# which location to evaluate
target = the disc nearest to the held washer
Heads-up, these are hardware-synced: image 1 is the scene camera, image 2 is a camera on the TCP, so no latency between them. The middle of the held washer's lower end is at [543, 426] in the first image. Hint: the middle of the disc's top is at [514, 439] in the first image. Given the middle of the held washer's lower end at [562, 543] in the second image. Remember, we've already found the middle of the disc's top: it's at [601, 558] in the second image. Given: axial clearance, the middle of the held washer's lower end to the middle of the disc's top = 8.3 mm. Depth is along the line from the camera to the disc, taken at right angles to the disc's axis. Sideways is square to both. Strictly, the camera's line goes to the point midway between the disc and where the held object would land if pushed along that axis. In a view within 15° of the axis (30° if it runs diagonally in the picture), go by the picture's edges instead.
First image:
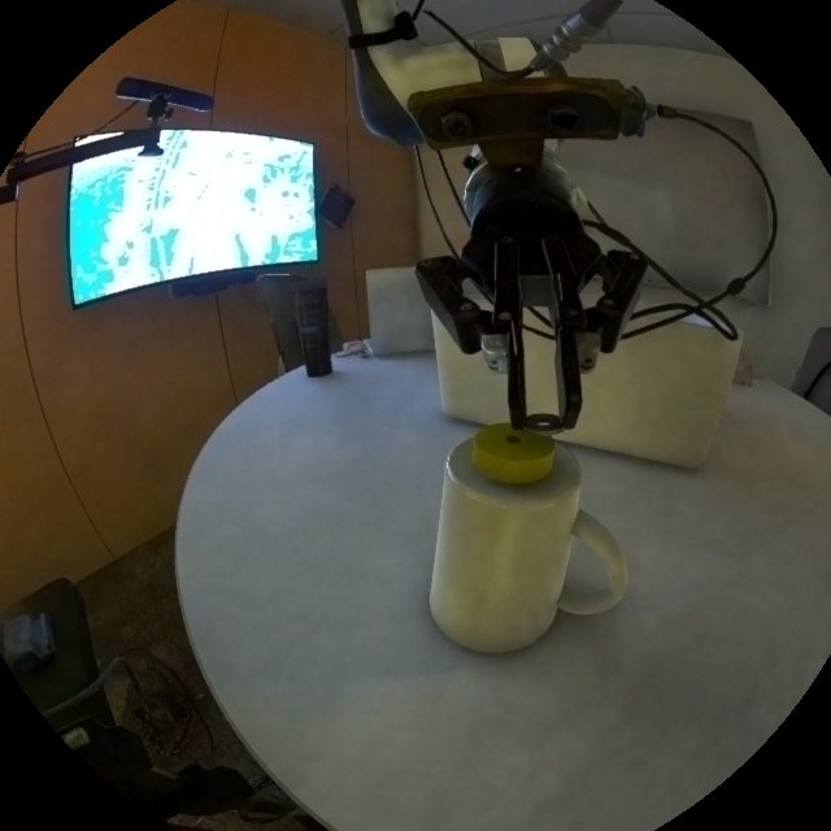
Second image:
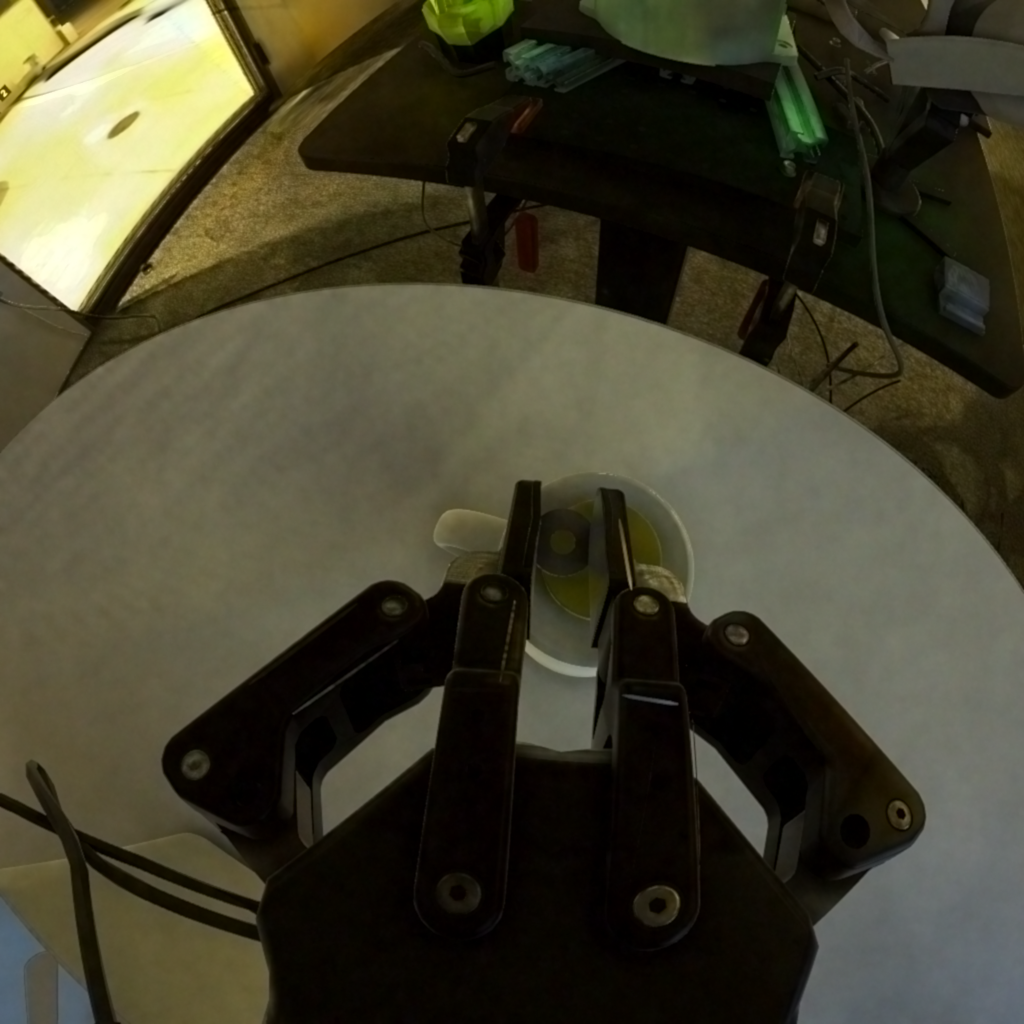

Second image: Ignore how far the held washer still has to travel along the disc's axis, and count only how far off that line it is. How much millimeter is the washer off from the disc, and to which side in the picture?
11.5 mm to the left
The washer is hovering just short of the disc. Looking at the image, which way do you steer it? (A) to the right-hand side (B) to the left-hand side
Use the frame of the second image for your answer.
A
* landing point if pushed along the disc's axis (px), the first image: [541, 443]
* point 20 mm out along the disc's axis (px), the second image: [606, 545]
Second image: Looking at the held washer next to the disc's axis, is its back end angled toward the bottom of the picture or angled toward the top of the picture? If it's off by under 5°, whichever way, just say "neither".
neither
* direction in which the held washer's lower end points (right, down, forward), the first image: [0.12, 0.93, 0.35]
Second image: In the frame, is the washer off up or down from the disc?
up
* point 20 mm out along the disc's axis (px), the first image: [517, 396]
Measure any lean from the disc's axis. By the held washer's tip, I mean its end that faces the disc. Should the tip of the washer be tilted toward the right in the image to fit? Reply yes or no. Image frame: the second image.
yes
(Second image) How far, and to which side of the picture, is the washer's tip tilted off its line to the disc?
5° to the left
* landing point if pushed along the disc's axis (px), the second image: [562, 548]
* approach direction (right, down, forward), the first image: [0.05, 0.92, 0.40]
